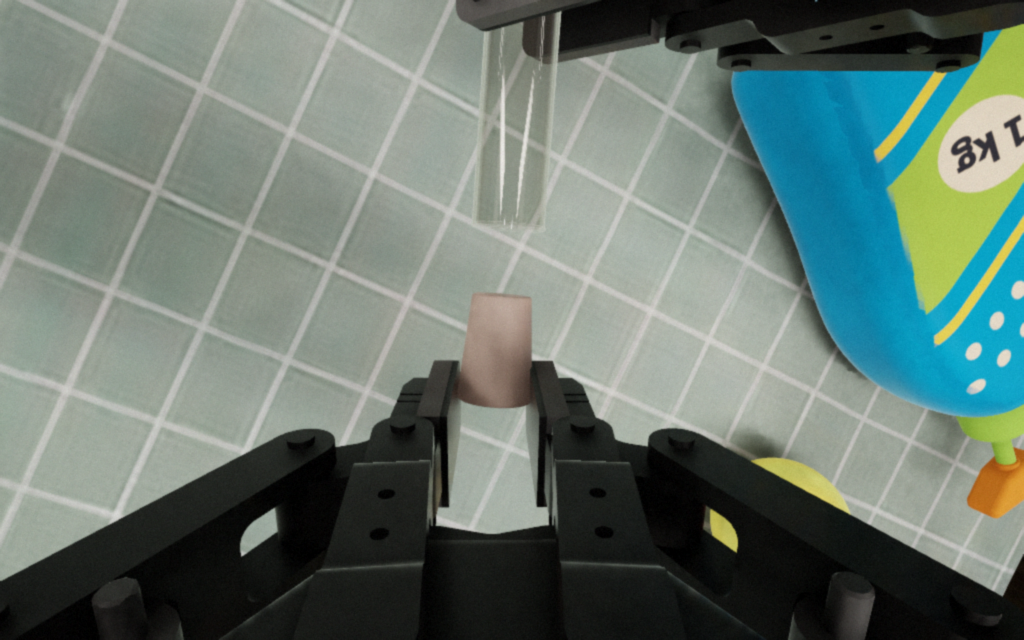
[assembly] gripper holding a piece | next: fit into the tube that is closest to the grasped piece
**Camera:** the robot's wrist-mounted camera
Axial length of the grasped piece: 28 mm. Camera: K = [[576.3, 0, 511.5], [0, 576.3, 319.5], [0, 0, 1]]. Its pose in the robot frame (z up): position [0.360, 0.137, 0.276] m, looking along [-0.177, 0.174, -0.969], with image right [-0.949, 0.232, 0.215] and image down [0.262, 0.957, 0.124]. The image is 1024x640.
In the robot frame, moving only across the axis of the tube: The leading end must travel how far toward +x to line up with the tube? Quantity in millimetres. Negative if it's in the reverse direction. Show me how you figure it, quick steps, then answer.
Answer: Move to the right ≈ 0.3 mm, along [-0.93, 0.30, 0.20]
Move away from the viewer ≈ 3.8 mm, along [-0.19, 0.07, -0.98]
x: 0.3 × -0.93 + 3.8 × -0.19 = -1.0 mm
Answer: -1.0
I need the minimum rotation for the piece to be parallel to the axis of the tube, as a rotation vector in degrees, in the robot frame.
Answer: [-1, 0, 0]
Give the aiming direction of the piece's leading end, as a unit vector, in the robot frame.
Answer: [-0.32, -0.95, -0.02]
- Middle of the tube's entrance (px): (508, 229)
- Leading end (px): (502, 294)
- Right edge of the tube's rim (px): (540, 231)
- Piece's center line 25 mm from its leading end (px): (495, 389)
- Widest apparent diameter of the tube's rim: 64 px
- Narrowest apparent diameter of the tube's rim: 3 px
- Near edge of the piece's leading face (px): (502, 296)
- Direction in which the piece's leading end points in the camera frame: [0.08, -0.99, -0.09]
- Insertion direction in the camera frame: [0.07, -0.99, -0.10]
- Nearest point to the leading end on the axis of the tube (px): (503, 293)
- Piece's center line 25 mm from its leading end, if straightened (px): (495, 389)
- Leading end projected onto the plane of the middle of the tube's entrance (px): (506, 228)
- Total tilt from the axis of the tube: 1°
